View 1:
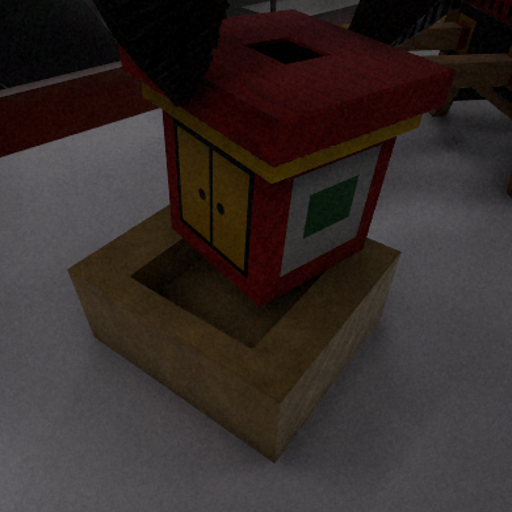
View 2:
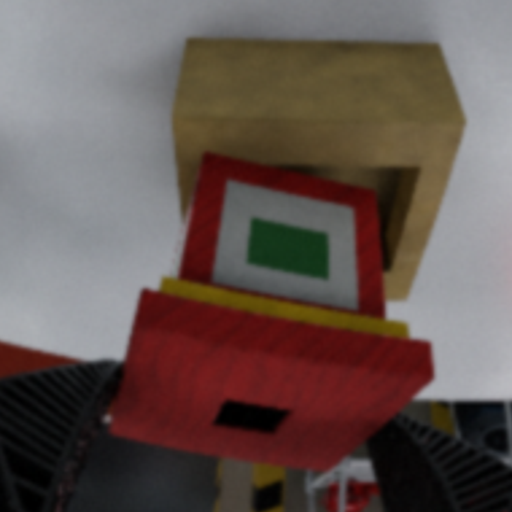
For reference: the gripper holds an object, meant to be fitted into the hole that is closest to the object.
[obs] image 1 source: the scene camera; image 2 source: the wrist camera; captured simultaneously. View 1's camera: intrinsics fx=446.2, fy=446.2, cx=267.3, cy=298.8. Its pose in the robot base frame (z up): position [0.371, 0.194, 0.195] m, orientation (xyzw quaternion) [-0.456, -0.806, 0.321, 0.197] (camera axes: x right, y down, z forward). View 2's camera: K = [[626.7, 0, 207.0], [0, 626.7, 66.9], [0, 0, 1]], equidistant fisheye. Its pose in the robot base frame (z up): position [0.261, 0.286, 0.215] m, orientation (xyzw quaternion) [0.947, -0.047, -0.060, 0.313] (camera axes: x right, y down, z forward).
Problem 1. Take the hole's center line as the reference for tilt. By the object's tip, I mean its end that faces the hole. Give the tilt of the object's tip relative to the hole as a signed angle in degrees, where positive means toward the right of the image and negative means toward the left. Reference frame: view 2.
+2.3°
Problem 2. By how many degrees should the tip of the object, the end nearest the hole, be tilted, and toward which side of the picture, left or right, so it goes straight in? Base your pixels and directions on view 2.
2.3° to the left
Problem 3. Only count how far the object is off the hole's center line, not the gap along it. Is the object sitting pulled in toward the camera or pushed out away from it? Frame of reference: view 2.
Pulled in toward the camera, 2.4 mm.
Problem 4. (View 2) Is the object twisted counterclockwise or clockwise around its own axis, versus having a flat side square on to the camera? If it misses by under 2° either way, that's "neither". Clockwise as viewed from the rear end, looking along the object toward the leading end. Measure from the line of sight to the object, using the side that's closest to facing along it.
clockwise
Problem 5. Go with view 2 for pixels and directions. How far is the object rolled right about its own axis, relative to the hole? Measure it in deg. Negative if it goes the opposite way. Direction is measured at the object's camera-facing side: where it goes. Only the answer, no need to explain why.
+13.7
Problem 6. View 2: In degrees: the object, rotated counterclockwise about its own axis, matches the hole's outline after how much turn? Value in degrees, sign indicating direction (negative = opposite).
+13.7
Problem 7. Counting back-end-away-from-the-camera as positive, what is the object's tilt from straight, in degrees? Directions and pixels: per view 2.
-2.5 degrees
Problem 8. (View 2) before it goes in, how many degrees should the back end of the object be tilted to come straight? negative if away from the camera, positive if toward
-2.5°
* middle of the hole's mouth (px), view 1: [237, 266]
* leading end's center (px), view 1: [267, 239]
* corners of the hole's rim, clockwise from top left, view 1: [128, 276], [226, 206], [338, 257], [251, 349]
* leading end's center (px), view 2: [268, 226]
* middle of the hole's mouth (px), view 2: [322, 224]
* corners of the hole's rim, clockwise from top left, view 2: [237, 163], [421, 166], [390, 271], [238, 270]
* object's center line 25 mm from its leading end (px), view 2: [263, 288]
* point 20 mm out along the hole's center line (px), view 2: [325, 273]
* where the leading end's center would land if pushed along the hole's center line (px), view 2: [268, 221]
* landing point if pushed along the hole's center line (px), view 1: [267, 243]
